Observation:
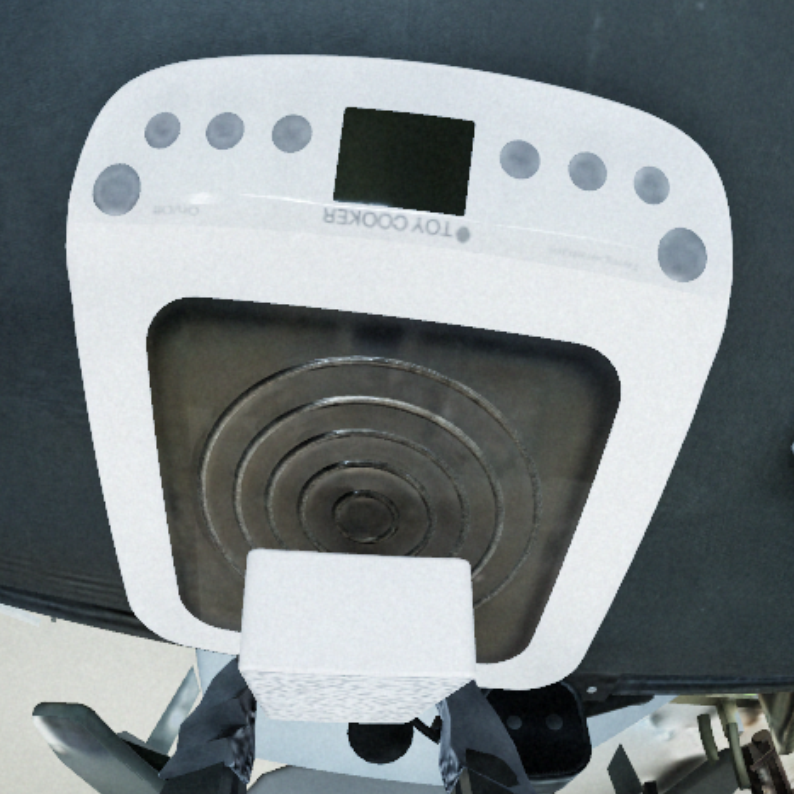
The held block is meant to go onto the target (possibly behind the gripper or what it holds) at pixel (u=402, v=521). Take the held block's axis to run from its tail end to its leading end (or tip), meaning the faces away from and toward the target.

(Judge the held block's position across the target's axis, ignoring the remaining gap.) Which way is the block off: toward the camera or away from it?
Toward the camera, 2.9 mm.
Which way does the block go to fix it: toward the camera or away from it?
Away from the camera, 2.9 mm.
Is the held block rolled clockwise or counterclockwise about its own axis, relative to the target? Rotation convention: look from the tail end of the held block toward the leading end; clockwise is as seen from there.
Clockwise
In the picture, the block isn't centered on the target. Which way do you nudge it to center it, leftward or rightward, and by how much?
Rightward, 10.5 mm
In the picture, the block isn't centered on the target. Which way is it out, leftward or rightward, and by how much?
Leftward, 10.5 mm
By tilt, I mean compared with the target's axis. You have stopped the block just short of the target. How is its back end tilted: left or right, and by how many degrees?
Right, 7°
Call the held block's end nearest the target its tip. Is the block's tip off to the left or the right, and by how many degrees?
The left, 7°
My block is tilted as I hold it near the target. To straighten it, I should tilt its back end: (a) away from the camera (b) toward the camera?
b
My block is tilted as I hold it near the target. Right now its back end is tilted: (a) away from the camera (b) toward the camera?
a
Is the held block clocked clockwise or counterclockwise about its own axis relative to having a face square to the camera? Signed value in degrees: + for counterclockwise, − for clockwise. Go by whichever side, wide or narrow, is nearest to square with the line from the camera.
-4
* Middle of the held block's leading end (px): [347, 609]
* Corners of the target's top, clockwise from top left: [135, 226], [734, 307], [565, 695], [186, 649]
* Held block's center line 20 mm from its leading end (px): [346, 700]
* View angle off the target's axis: 40°
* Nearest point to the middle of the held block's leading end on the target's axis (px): [394, 623]
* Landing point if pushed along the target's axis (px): [364, 508]
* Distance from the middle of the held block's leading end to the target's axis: 10.9 mm
